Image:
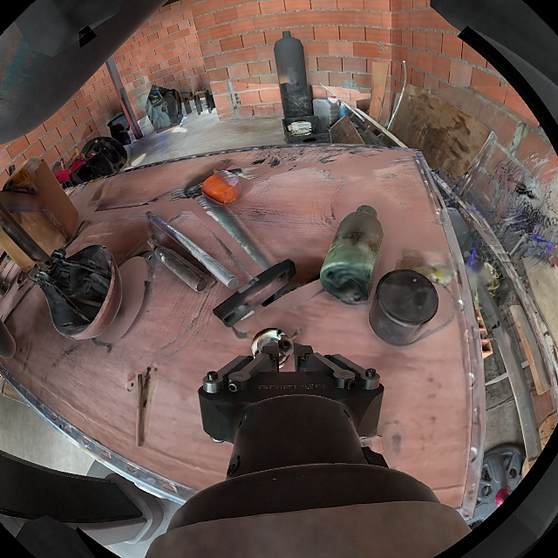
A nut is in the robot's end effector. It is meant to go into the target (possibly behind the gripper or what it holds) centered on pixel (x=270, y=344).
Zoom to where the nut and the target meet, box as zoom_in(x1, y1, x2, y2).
zoom_in(240, 290, 340, 390)
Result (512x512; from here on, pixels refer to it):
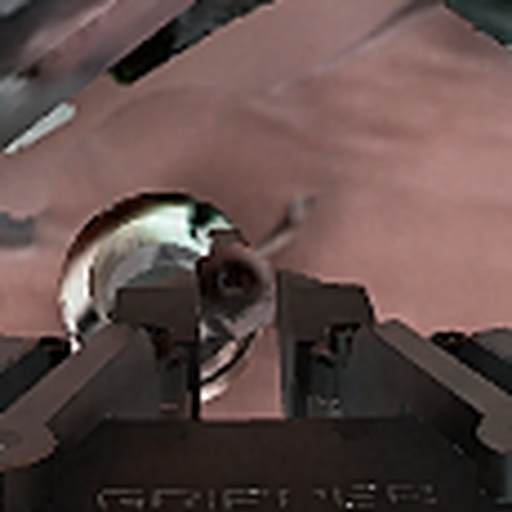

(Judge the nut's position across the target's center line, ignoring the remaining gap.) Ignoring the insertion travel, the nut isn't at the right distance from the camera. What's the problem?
It's too close to the camera.

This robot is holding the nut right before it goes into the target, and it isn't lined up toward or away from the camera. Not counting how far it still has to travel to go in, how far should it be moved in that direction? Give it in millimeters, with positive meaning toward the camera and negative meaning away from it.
-13 mm

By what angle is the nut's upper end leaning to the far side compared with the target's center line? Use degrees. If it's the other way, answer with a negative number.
2
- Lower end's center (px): (233, 303)
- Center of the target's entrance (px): (155, 278)
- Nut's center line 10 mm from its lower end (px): (234, 278)
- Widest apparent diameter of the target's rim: 133 px
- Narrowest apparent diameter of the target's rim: 121 px
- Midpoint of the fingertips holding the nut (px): (232, 275)
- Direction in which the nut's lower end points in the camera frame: [0.00, 0.66, 0.75]
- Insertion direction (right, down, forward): [0.13, 0.59, 0.80]
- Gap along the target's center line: 8 mm
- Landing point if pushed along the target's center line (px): (237, 317)
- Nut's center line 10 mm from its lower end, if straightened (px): (227, 283)
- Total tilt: 9°
